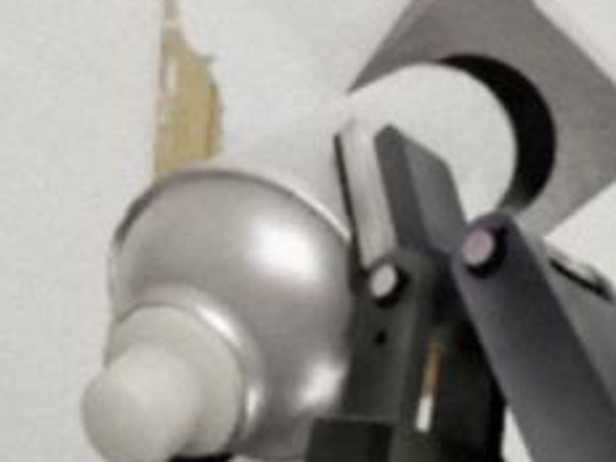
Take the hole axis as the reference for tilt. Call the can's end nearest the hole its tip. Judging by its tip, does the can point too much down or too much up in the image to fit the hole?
up
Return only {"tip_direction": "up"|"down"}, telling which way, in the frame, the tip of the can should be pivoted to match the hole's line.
{"tip_direction": "down"}
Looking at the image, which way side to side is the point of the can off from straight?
Left
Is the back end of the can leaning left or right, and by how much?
Right, 2°
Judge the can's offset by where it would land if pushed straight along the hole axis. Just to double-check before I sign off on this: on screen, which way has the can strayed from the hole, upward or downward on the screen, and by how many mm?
Downward, 3.1 mm
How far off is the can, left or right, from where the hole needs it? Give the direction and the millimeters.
12.8 mm left
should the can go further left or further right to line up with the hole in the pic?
further right
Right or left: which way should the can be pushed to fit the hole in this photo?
It should be pushed to the right.
